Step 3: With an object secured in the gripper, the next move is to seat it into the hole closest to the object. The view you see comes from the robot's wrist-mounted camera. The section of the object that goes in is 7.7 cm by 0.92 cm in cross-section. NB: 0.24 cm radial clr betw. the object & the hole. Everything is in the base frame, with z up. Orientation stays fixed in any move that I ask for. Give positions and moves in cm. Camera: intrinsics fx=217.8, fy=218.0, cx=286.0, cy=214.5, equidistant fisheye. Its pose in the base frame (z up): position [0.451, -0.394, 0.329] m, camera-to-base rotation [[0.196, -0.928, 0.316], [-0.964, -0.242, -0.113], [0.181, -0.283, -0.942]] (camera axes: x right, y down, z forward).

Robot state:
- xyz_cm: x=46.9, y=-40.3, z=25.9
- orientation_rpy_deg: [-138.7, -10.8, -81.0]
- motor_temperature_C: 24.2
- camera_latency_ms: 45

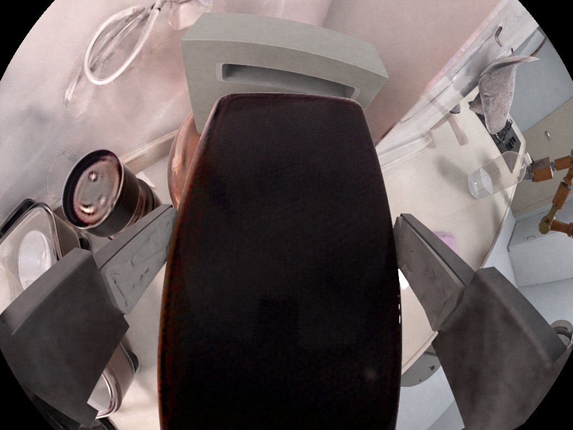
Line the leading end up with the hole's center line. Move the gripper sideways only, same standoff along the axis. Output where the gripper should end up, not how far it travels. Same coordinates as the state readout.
x=46.9, y=-40.3, z=25.6
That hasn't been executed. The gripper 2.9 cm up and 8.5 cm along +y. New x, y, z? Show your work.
Now at x=46.9, y=-40.3, z=25.9
Move by x=0.0, y=8.5, z=2.9
x: 46.9 + 0.0 = 46.9
y: -40.3 + 8.5 = -31.8
z: 25.9 + 2.9 = 28.8
Answer: x=46.9, y=-31.8, z=28.8
